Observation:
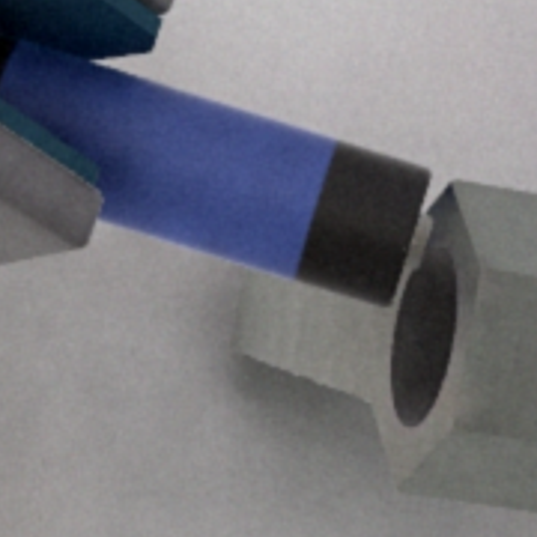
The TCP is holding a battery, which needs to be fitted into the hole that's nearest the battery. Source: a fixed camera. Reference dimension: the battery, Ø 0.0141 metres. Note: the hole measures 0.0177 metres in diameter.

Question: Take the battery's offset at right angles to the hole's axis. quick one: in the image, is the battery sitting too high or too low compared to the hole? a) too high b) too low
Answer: a
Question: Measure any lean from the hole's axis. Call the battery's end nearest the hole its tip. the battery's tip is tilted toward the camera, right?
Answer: yes
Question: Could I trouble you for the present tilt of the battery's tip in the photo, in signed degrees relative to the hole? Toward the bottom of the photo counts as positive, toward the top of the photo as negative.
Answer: +7.6°
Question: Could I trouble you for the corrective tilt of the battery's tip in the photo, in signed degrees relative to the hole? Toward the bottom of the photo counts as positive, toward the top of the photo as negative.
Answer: -7.6°
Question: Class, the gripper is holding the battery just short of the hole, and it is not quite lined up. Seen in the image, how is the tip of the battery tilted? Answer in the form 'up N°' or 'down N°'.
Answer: down 7.6°
